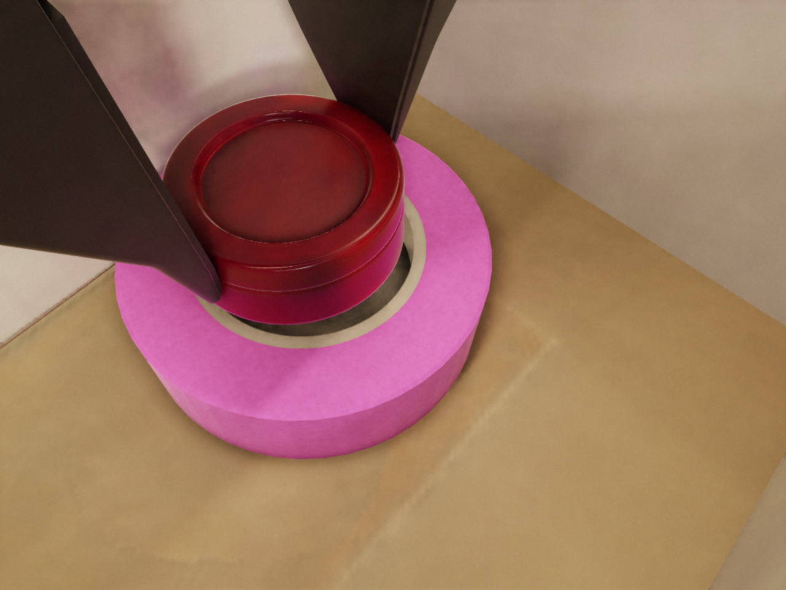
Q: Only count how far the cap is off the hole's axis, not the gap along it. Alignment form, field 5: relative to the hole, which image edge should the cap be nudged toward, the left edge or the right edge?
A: Right edge
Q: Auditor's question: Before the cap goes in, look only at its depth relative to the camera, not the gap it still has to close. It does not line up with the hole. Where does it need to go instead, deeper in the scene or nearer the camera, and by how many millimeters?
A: Deeper in the scene, 2.0 mm
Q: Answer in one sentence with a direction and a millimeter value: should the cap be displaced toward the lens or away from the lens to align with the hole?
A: It should be displaced 2.0 mm away from the lens.
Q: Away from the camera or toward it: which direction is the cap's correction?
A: Away from the camera.
